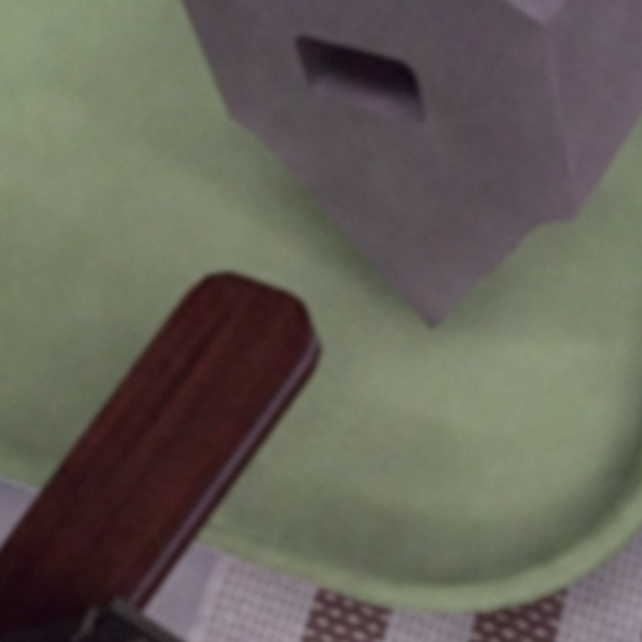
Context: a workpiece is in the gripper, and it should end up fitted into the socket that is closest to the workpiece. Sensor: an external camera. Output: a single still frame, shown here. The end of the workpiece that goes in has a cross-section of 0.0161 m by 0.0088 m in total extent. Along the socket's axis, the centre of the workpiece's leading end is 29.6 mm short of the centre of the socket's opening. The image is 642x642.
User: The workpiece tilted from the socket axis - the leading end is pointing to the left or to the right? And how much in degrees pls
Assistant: Left, 1°
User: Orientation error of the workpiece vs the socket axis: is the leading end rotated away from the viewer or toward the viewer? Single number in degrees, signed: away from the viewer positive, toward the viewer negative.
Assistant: 1
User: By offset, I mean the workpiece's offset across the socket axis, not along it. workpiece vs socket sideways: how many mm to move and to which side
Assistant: 7.6 mm, left
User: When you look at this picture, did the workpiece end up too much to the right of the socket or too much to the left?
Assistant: right
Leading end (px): (273, 299)
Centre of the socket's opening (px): (359, 79)
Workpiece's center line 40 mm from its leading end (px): (58, 600)
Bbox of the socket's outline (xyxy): [295, 36, 425, 122]
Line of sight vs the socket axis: 57°
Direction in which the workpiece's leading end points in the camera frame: [0.54, -0.76, 0.37]
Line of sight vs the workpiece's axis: 67°
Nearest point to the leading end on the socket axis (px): (219, 258)
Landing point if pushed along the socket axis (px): (409, 118)
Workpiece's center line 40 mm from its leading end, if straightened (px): (51, 596)
